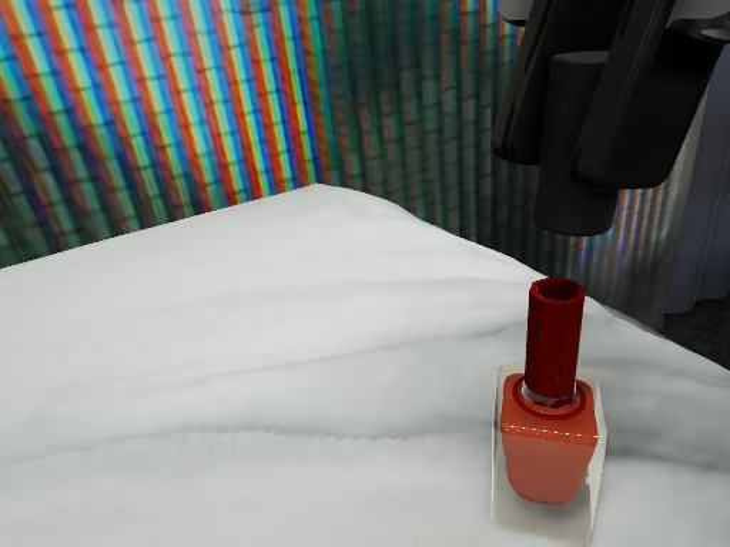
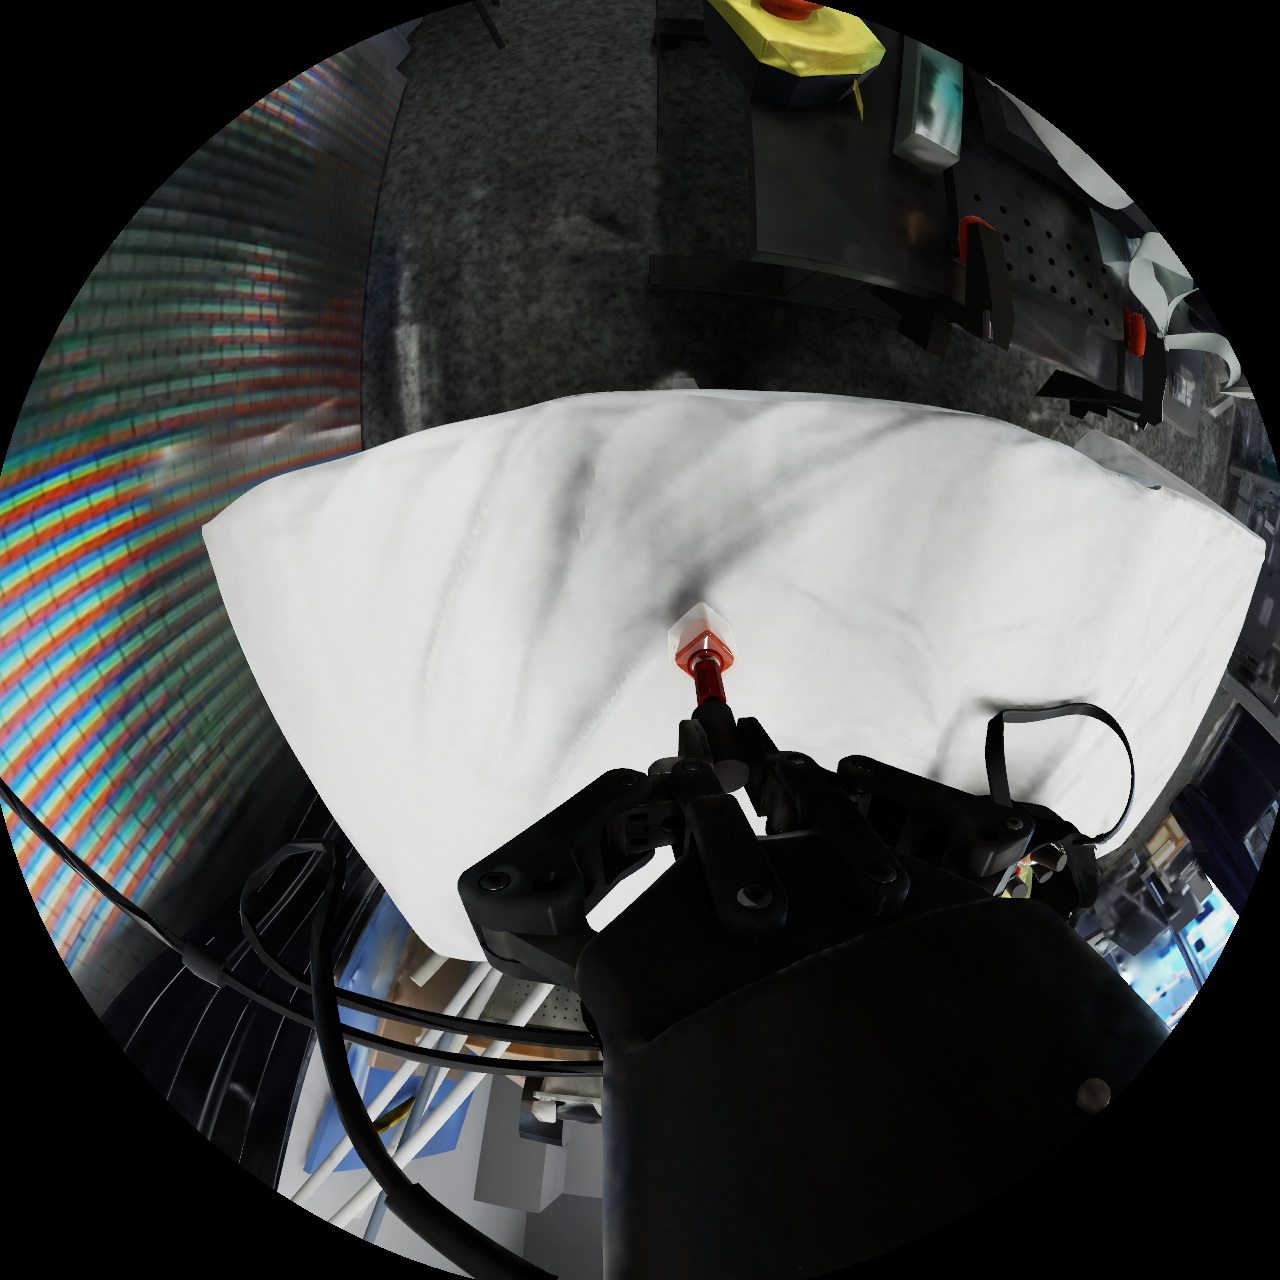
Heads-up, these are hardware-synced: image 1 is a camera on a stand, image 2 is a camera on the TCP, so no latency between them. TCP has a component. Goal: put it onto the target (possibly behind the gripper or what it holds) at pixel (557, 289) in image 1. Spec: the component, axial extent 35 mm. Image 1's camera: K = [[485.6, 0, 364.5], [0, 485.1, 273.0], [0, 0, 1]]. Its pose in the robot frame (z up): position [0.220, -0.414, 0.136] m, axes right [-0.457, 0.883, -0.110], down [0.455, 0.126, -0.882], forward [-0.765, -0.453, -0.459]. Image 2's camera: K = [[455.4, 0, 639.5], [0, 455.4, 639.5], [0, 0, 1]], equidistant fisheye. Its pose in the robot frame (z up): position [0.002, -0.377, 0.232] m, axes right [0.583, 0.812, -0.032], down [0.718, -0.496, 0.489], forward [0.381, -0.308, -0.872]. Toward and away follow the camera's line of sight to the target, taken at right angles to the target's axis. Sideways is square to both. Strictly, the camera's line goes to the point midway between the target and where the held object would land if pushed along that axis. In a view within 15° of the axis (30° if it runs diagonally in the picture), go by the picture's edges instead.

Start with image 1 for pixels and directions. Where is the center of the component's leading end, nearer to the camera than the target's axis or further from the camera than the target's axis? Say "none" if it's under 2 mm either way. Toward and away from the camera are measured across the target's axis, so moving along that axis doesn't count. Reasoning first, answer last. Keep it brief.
Image 1: leading end at (571, 221), target at (557, 289)
Image 2: leading end at (711, 717), target at (712, 704)
Let g be the gap along the axis, d the offset away from image 1's camera, and s the offset to the right in image 1
s ≈ 1.7 mm
In image 1 it looks 15.7 mm out along the axis: 0.87 g + 0.49 d = 15.7
In image 2 it looks 5.1 mm out along the axis: 0.61 g - 0.69 d - 0.38 s = 5.1
Solving: g = 15.2 mm, d = 5.1 mm
Answer: Further
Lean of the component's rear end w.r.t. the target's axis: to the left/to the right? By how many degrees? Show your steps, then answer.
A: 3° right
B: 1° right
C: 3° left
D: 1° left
Leading end at (571, 221)
30 mm back along its center line: (594, 80)
If it were straight, that would be at (584, 80)
The difference has a component of 10.2 px to the right
At about 5.57 px/mm, that's 10.2 / 5.57 = 1.8 mm
Its rear end leans asin(1.8 / 30) = 3° that way, so its leading end points to the left
Answer: A
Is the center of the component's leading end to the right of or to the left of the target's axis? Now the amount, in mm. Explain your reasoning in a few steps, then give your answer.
Leading end at (571, 221), target at (557, 289)
Gap along the axis ≈ 15.2 mm
Pushed straight on, it lands at (566, 280)
Its miss has a component of 7.8 px to the right
Scale that way ≈ 4.55 px/mm
Offset = 7.8 / 4.55 = 1.7 mm
Answer: Right, 1.7 mm
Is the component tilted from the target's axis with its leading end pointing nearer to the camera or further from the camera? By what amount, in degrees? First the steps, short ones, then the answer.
If it were straight, the component would be seen about 68° from end-on
It's seen about 67° from end-on
Its rear end leans 68 - 67 = 1° nearer to the camera, so its leading end points further from the camera
Answer: Further, 1°
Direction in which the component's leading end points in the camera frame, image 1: [0.06, 0.87, 0.49]
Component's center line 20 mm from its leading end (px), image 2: (719, 750)
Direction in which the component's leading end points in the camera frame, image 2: [-0.02, -0.46, 0.89]
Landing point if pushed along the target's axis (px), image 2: (708, 694)
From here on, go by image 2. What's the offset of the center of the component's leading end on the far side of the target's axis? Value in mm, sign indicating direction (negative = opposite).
-5.3
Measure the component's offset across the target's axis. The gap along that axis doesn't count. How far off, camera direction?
5.3 mm too close to the camera.
